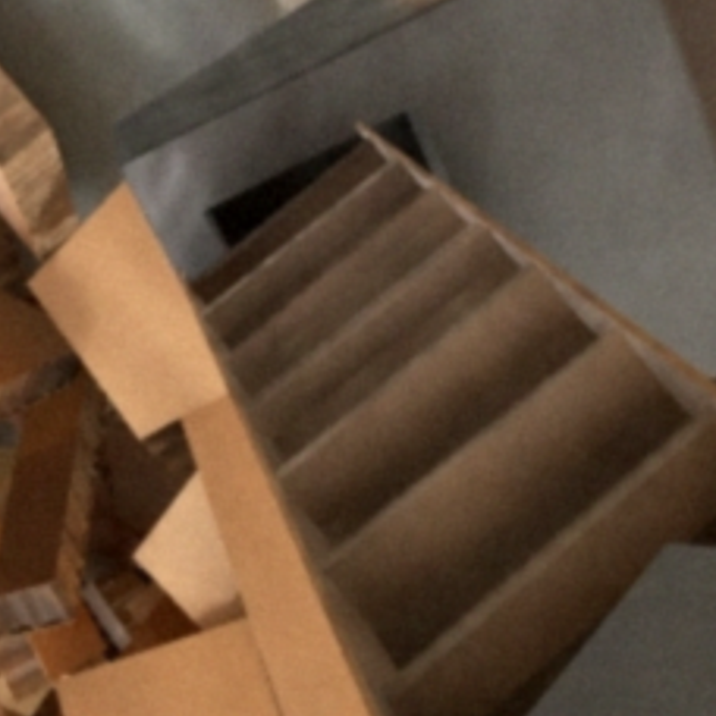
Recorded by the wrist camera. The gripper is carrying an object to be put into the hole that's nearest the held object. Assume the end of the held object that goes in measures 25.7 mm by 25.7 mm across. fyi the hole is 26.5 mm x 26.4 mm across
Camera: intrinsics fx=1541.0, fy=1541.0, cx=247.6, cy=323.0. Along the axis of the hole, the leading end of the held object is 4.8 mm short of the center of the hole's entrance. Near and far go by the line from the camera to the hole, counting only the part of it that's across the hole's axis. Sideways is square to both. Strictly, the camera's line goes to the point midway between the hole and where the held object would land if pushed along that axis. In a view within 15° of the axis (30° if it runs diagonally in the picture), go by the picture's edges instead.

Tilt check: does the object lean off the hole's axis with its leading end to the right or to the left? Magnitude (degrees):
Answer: left, 4.0°

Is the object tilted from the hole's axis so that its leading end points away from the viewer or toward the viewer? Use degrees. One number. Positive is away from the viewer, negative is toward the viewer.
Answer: 0.8

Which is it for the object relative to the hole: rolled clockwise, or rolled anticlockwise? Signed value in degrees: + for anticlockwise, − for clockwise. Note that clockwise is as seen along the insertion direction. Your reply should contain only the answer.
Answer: 12.4

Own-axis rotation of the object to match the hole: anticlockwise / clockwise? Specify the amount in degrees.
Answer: clockwise, 12.4°

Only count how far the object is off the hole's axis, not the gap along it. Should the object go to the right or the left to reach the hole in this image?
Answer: The right

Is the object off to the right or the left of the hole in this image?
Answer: The left
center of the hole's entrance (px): [357, 259]
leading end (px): [337, 282]
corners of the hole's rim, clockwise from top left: [202, 211], [415, 105], [505, 305], [302, 404]
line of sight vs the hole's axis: 19.8°
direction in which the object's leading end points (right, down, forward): [-0.16, -0.29, 0.94]
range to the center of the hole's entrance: 17.7 cm
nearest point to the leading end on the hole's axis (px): [364, 271]
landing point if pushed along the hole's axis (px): [330, 269]
